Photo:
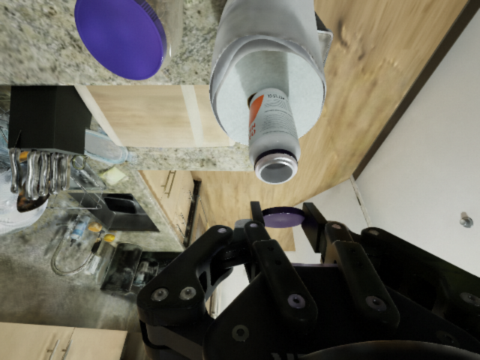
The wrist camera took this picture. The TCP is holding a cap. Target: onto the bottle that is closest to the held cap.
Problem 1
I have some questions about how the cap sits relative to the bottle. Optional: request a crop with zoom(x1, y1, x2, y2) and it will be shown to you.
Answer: zoom(240, 140, 340, 240)
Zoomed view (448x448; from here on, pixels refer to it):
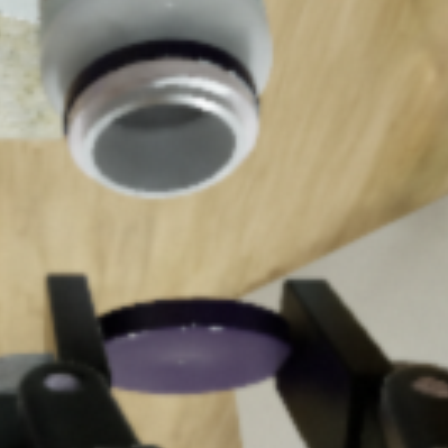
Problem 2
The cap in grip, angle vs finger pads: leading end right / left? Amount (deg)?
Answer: Can't tell exactly from this view: somewhere between 4.0 degrees left and 25.0 degrees right. A closer look or another angle would help.
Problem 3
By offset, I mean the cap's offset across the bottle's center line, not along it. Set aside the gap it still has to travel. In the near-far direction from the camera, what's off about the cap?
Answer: It's too far from the camera.
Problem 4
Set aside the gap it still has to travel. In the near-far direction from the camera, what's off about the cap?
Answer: It's too far from the camera.
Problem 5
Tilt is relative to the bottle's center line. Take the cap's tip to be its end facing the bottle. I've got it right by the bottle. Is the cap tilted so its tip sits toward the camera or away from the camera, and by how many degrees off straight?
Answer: Tip toward the camera, 7.8°
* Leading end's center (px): [182, 337]
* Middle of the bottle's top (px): [163, 151]
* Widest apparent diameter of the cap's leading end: 215 px
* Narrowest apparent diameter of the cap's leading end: 74 px
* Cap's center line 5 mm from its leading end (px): [184, 364]
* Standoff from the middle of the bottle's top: 36.7 mm
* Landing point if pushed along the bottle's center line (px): [165, 176]
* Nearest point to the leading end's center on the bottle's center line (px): [181, 315]
